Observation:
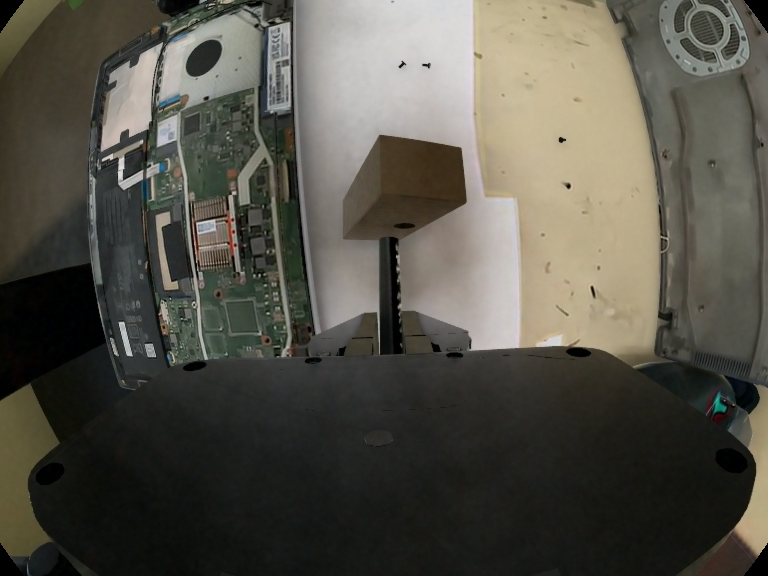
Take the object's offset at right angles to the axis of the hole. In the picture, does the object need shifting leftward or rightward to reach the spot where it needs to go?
It needs shifting rightward.

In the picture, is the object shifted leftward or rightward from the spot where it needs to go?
It's shifted leftward.

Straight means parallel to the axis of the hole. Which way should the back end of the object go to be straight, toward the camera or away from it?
Away from the camera, by 5°.

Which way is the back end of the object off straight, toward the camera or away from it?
Toward the camera, by 5°.
